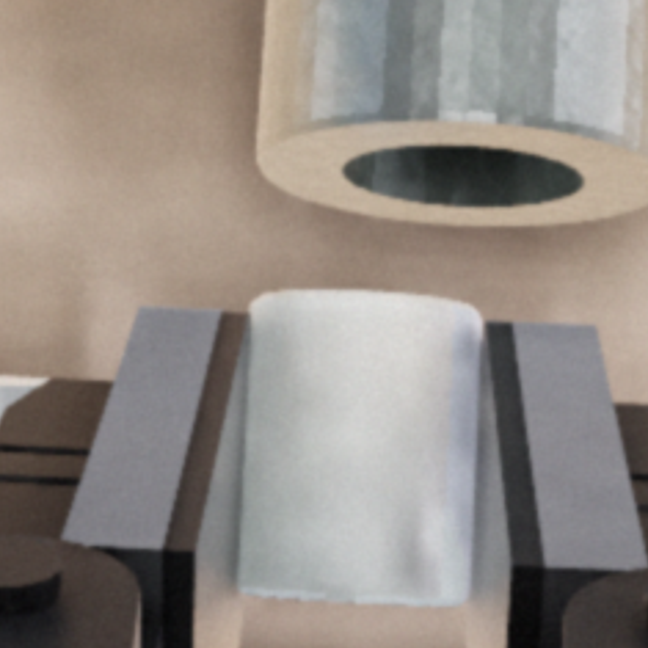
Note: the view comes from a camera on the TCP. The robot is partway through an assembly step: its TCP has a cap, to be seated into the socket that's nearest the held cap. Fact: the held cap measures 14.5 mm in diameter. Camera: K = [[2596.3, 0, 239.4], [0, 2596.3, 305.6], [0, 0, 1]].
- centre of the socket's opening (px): (462, 177)
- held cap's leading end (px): (366, 301)
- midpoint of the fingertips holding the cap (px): (359, 508)
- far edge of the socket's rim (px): (459, 206)
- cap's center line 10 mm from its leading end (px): (358, 461)
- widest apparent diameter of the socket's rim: 243 px
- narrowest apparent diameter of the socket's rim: 62 px
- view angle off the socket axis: 75°
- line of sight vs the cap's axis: 84°
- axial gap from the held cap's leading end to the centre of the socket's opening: 9.1 mm
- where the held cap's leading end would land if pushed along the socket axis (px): (374, 160)
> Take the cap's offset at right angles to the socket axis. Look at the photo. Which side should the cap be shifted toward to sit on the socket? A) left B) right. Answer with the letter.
B
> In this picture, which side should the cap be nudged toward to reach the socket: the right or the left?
It should be nudged toward the right.
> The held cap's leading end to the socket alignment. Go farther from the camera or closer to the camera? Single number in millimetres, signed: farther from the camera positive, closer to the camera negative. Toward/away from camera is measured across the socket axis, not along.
3.0
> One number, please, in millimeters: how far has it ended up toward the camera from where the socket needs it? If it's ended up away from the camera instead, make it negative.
+3.0 mm
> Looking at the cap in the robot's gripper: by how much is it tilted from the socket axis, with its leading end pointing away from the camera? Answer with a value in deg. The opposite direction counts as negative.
-6
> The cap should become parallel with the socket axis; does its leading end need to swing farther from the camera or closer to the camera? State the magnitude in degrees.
6° farther
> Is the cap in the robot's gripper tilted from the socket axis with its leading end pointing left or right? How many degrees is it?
0°
